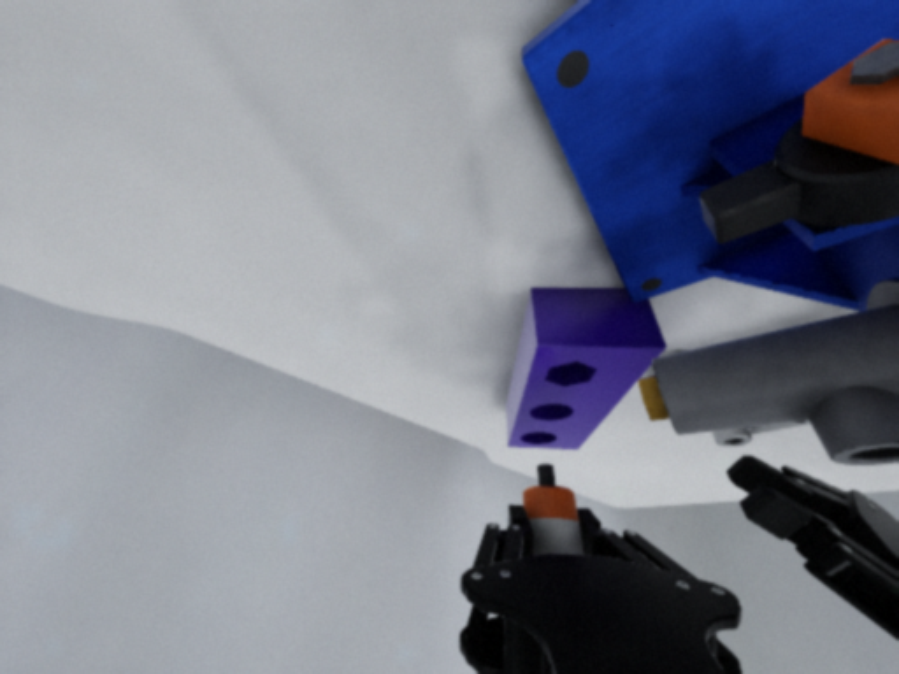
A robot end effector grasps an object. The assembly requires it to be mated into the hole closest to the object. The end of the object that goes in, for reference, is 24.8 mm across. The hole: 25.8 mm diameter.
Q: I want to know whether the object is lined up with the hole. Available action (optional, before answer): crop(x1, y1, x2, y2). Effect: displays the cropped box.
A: crop(360, 330, 620, 590)
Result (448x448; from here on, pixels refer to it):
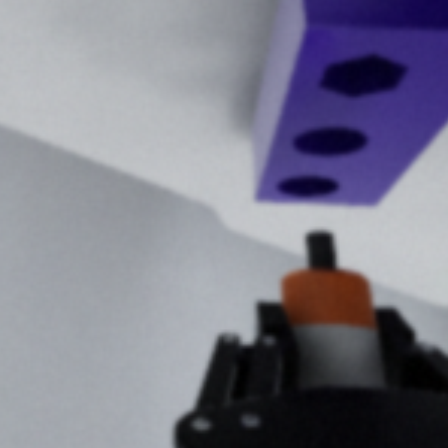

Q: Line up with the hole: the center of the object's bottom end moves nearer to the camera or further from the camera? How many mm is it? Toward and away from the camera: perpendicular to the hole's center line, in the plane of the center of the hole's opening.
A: Unclear from this view: somewhere between 3.0 mm nearer and 9.0 mm further. I'd look again from closer, or from another side.

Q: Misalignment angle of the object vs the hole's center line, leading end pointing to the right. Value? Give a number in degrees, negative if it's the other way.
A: 0

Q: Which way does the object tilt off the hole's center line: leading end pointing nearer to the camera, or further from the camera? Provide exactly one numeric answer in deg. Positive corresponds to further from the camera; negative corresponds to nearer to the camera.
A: 0

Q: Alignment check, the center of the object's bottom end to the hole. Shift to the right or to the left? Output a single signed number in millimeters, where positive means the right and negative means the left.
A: 6.9

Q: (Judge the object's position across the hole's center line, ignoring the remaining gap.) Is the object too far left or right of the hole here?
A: left

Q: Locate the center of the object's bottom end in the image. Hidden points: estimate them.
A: (319, 233)

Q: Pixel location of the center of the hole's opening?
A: (329, 142)

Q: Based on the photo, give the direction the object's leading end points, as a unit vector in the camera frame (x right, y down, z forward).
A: [0.05, -0.81, 0.58]

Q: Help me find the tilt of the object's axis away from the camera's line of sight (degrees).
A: 75

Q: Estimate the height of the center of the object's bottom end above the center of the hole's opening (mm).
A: 31.8

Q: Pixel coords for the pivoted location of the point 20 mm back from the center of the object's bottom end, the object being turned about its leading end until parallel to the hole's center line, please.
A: (326, 301)

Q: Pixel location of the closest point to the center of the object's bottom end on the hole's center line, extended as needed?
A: (341, 235)

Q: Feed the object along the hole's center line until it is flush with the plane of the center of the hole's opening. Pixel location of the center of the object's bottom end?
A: (309, 141)
